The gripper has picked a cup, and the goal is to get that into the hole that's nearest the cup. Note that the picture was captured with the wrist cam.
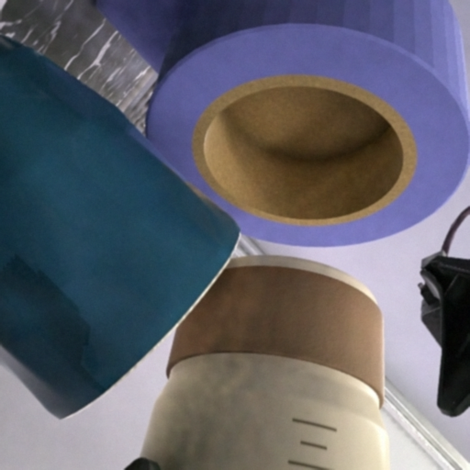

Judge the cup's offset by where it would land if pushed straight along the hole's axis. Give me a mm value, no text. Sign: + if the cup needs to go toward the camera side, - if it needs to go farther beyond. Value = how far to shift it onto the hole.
21.4
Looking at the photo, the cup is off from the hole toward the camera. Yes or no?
No
